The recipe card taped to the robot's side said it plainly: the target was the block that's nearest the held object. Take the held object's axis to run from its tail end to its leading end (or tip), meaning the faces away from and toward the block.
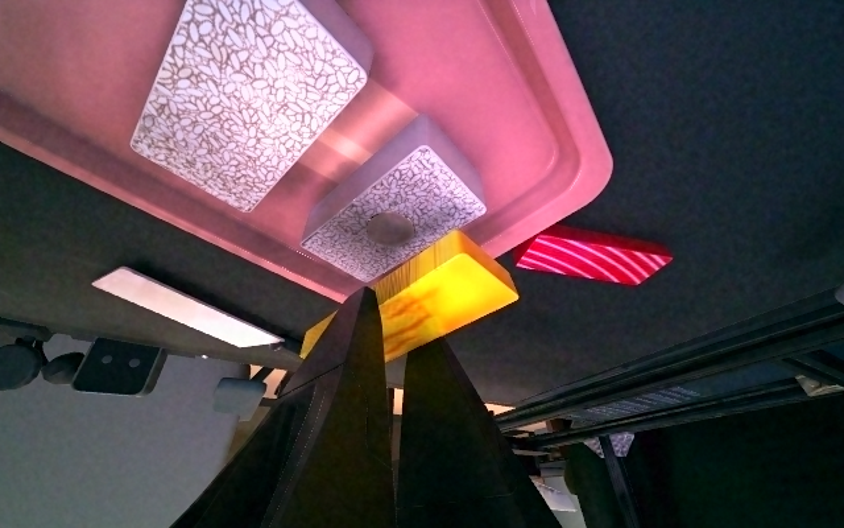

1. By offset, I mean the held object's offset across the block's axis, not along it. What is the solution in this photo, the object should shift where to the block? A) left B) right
A
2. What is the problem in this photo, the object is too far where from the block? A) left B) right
B
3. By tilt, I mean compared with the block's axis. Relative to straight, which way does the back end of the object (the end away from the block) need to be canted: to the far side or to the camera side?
Far side
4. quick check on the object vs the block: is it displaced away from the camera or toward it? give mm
away from the camera, 5.6 mm
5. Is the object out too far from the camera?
Yes
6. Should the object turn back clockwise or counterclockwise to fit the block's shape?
clockwise
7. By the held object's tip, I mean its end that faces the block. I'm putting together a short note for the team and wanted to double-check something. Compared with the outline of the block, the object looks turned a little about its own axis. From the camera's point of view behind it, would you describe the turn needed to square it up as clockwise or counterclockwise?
Clockwise
